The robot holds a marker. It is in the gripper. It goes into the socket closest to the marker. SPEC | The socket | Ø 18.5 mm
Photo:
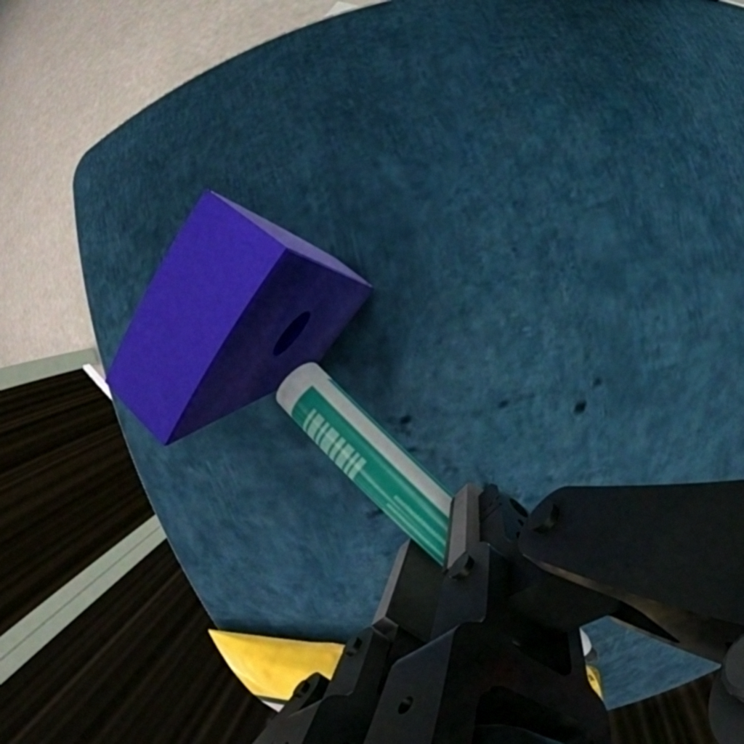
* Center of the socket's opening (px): (291, 333)
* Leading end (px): (296, 382)
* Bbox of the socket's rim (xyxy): [272, 311, 310, 356]
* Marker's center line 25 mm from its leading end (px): (351, 438)
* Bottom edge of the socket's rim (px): (273, 355)
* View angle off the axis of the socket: 76 degrees
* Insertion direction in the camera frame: [-0.78, -0.63, 0.03]
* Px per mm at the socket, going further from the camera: 0.8
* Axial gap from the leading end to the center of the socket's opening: 12 mm
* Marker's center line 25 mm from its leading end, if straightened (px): (358, 433)
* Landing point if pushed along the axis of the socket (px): (268, 359)
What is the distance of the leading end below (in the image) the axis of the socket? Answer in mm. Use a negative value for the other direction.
11
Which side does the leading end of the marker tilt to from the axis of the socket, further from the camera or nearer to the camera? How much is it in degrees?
15 degrees further
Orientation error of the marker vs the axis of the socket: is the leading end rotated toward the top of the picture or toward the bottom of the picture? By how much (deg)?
5 degrees up
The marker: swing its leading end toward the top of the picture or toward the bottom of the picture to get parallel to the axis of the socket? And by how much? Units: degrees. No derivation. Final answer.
5 degrees down
